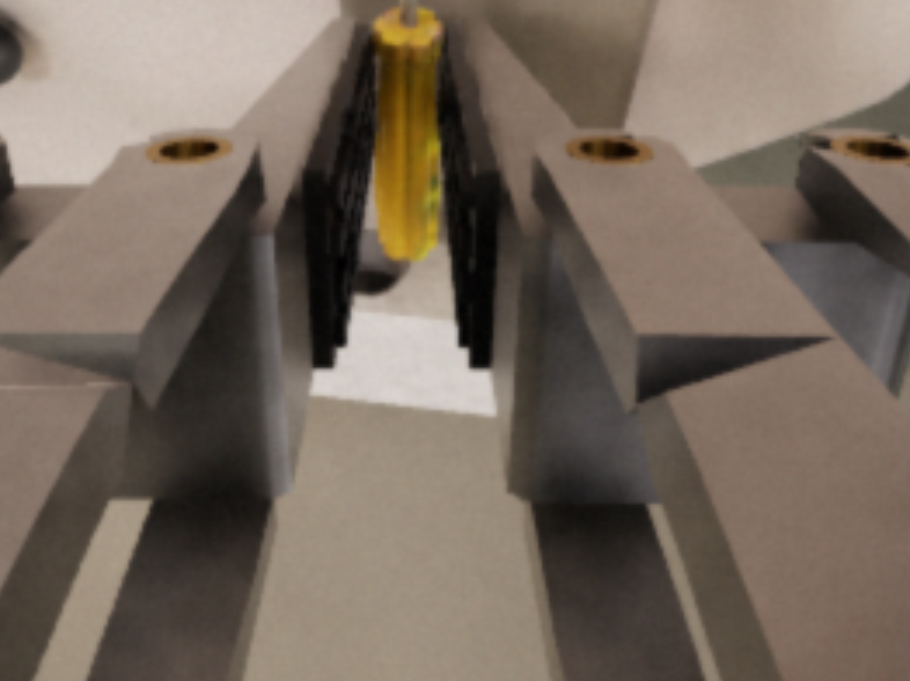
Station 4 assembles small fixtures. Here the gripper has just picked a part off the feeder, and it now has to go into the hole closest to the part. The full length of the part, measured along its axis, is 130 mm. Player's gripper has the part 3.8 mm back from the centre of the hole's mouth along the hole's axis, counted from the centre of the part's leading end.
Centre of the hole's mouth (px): (365, 260)
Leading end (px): (408, 243)
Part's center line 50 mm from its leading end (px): (407, 60)
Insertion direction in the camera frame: [0.01, 0.68, 0.74]
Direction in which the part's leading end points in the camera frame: [0.01, 0.66, 0.75]
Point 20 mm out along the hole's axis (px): (361, 198)
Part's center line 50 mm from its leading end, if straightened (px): (408, 56)
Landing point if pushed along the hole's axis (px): (408, 254)

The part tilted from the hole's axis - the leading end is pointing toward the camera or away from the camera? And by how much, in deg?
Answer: Away, 1.3°

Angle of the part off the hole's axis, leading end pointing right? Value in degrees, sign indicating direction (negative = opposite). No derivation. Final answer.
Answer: 0.2

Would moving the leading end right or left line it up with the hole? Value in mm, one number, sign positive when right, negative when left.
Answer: -9.4

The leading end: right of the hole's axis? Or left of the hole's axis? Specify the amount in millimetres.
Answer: Right, 9.4 mm
